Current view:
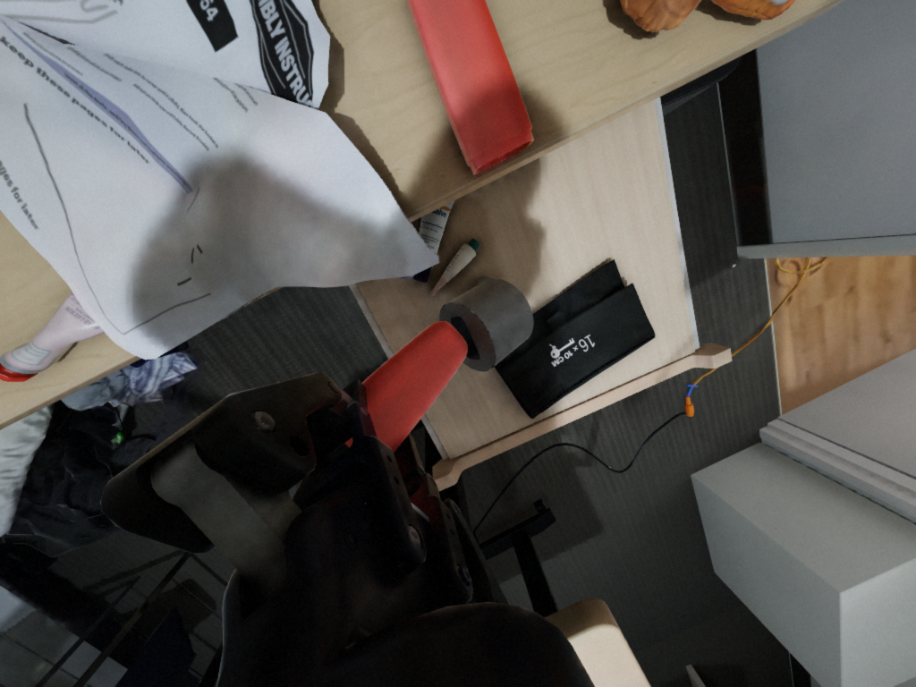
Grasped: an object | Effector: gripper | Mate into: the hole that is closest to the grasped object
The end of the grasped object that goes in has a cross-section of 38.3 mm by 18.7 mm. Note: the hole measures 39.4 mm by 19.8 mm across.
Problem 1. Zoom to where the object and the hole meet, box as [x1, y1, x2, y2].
[300, 230, 560, 490]
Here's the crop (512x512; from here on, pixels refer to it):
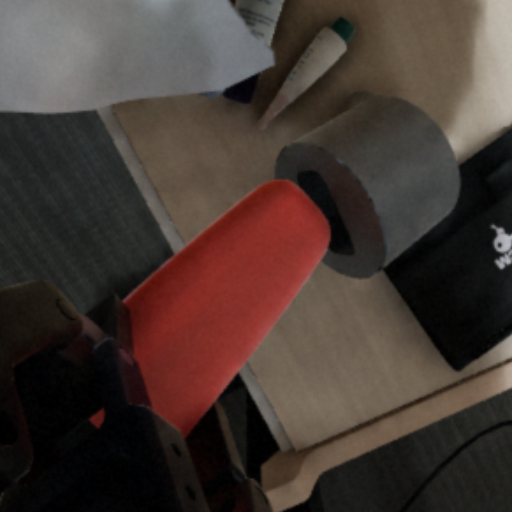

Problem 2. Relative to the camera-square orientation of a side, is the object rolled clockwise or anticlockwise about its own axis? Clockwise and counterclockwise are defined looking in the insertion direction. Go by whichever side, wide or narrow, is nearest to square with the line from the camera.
Clockwise

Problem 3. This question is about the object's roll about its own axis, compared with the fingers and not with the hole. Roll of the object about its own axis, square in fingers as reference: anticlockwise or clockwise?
Anticlockwise

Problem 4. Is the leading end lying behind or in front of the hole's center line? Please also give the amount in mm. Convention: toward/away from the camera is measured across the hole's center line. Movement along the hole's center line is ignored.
5.7 mm in front

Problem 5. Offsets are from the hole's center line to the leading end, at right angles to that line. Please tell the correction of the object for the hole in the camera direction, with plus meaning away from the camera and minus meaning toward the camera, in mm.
+5.7 mm

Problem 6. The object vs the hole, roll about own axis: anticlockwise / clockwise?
Anticlockwise

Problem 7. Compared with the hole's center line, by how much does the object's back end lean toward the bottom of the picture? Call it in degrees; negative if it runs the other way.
12

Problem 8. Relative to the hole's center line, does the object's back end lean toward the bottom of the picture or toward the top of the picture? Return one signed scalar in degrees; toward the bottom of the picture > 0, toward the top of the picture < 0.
12
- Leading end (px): (306, 201)
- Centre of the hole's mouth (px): (325, 214)
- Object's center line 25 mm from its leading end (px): (267, 244)
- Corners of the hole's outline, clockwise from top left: (292, 172), (320, 169), (358, 256), (329, 253)
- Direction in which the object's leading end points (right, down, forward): [0.58, -0.65, 0.49]
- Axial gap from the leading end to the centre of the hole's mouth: 7.6 mm
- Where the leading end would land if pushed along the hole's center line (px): (319, 192)
